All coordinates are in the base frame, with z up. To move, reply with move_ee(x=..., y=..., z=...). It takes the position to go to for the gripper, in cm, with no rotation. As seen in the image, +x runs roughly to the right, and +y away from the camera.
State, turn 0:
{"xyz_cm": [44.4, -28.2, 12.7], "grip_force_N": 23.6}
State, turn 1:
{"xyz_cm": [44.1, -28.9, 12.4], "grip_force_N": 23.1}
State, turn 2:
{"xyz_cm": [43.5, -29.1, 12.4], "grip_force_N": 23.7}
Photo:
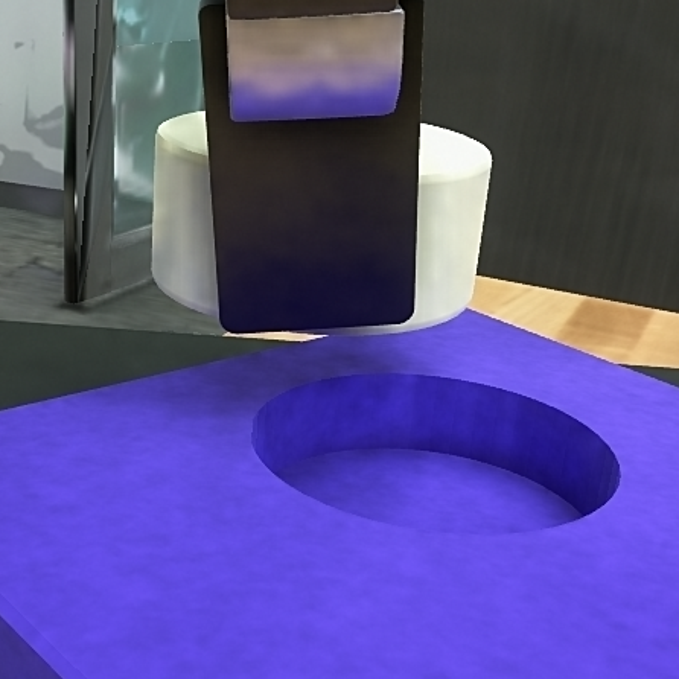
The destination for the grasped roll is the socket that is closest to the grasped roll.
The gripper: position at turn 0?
[44.4, -28.2, 12.7]

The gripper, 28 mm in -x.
move_ee(x=40.7, y=-29.1, z=12.4)

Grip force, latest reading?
23.7 N
